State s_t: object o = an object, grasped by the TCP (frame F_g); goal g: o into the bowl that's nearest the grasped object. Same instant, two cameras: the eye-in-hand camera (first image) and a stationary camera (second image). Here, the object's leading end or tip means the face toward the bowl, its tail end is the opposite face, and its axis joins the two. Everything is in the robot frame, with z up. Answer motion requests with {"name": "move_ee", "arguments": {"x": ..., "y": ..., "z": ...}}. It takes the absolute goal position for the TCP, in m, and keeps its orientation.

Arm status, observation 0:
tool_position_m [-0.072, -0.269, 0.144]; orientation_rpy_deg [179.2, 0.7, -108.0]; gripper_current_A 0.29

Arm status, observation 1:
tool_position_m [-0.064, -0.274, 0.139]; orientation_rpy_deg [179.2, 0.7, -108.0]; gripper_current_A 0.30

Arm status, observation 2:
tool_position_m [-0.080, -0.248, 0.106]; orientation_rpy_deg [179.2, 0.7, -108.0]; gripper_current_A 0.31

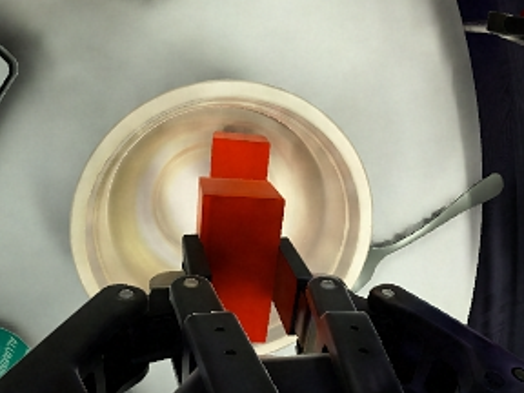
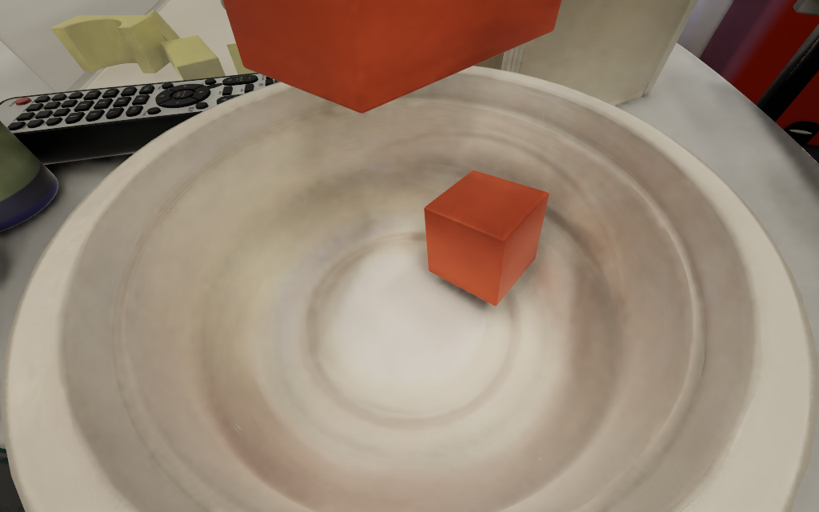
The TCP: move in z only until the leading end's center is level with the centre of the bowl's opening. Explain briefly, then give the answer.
Now at [-0.080, -0.248, 0.106]
Move by [0.000, 0.000, -0.028]
x: -0.080 + 0.000 = -0.080
y: -0.248 + 0.000 = -0.248
z: 0.106 - 0.028 = 0.078
Answer: {"name": "move_ee", "arguments": {"x": -0.080, "y": -0.248, "z": 0.078}}

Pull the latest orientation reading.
[179.2, 0.7, -108.0]

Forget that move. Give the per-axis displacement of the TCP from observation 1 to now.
[-0.016, 0.026, -0.033]
